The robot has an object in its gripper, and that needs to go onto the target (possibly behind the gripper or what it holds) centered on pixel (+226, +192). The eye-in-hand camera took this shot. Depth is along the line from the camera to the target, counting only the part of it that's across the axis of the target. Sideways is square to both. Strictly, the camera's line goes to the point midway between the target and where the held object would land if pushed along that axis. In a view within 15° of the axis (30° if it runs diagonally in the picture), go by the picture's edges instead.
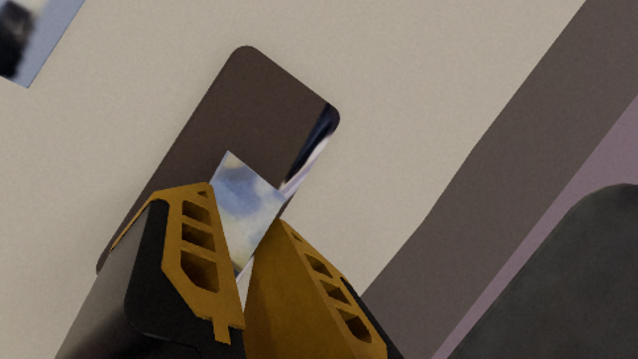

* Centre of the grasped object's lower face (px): [233, 211]
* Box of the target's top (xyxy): [89, 34, 348, 317]
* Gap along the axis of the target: 12 mm
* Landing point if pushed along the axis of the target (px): [227, 198]
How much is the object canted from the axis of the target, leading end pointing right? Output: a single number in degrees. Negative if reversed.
-1
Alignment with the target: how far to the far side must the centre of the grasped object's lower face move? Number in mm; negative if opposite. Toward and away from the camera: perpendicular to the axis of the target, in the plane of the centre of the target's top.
-3
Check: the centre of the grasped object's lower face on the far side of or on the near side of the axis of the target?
Far side
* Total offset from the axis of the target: 3 mm
